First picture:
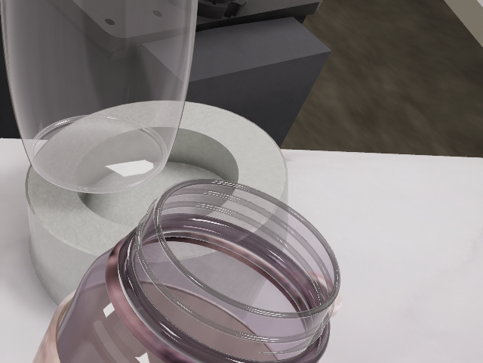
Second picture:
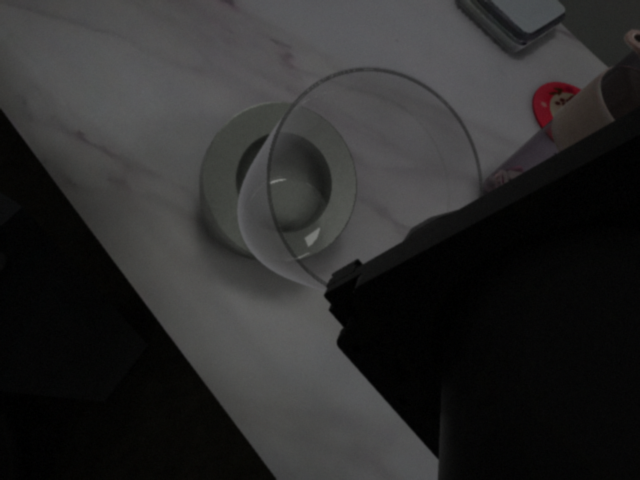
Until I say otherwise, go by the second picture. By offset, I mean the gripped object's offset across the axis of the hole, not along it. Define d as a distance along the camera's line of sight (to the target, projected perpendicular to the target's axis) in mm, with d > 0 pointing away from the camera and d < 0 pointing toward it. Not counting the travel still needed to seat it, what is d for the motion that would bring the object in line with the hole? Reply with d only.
7.3
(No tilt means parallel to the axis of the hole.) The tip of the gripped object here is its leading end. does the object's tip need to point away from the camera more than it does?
no
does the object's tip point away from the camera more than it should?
yes
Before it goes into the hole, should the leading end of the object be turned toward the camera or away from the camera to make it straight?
toward
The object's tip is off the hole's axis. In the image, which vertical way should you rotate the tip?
Up
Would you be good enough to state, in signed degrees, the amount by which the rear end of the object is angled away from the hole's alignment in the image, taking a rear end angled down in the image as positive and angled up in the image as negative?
-4°
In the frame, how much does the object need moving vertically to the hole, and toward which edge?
25.6 mm, toward the top edge
